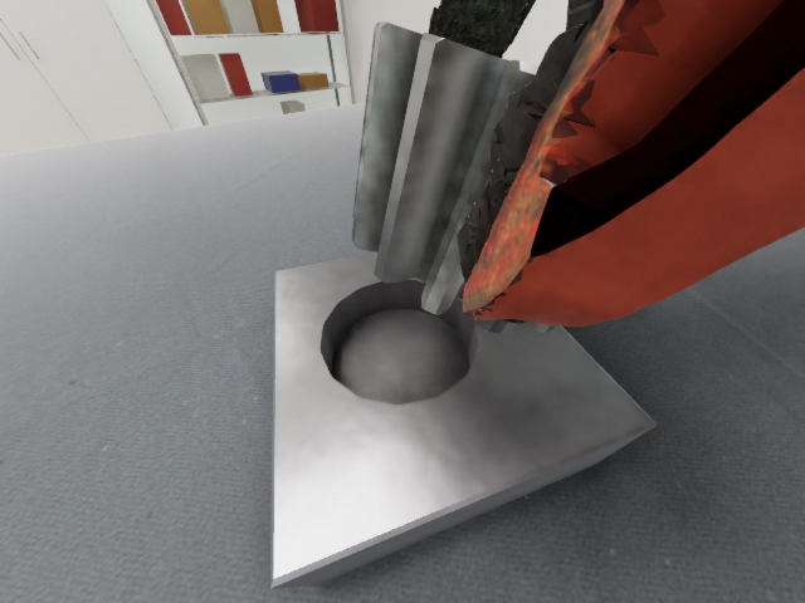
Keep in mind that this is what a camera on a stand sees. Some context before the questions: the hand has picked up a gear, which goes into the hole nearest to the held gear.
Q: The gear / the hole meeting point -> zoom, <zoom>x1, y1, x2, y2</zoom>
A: <zoom>200, 130, 650, 580</zoom>
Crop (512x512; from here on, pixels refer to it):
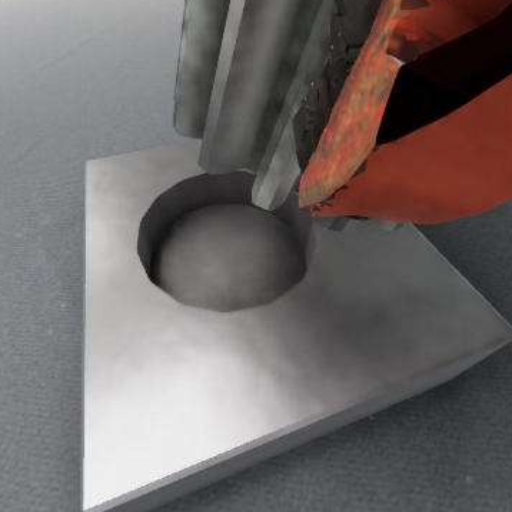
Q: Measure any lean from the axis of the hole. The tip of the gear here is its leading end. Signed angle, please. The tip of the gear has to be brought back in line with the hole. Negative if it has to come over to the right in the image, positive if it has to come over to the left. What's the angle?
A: -14.1°
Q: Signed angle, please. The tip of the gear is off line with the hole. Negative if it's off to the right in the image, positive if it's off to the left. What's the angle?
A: 14.1°
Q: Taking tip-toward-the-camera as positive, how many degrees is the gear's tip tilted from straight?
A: 2.2 degrees
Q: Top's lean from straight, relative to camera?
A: 2.2° away from the camera.
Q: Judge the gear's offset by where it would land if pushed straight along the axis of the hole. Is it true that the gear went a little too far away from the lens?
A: No
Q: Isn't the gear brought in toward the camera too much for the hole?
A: Yes
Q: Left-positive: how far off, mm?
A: -14.2 mm
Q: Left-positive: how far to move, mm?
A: 14.2 mm
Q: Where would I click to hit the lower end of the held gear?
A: (302, 132)
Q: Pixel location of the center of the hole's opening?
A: (226, 226)
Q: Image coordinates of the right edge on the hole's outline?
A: (316, 232)
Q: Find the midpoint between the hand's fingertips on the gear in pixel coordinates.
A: (321, 72)
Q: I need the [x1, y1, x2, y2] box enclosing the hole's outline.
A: [136, 170, 316, 312]
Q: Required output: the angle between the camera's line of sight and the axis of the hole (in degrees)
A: 39.8
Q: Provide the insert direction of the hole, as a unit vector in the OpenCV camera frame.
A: [0.02, 0.71, 0.70]
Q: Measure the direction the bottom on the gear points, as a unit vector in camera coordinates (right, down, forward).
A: [-0.23, 0.71, 0.67]
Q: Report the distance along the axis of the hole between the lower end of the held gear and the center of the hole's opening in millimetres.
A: 34.7 mm
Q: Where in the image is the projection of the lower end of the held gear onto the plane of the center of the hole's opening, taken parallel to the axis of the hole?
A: (281, 254)
